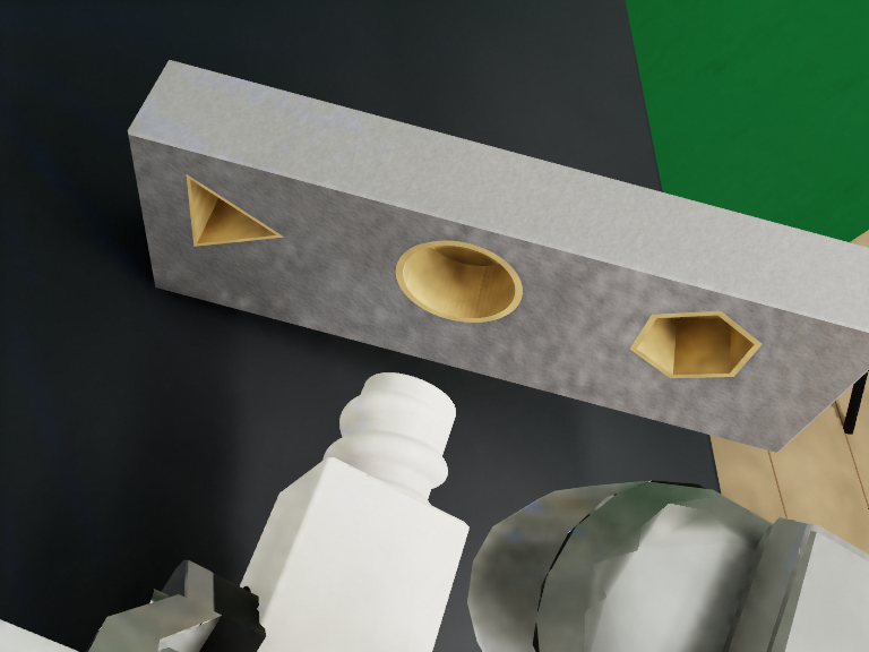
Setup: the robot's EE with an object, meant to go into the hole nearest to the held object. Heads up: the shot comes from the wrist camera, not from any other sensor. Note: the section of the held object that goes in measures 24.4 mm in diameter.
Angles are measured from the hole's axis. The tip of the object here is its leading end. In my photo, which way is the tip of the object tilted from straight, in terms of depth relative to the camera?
Toward the camera
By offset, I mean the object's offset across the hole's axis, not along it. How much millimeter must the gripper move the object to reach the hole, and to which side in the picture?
4 mm to the right
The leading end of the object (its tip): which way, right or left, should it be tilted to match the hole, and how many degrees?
Left, 5°
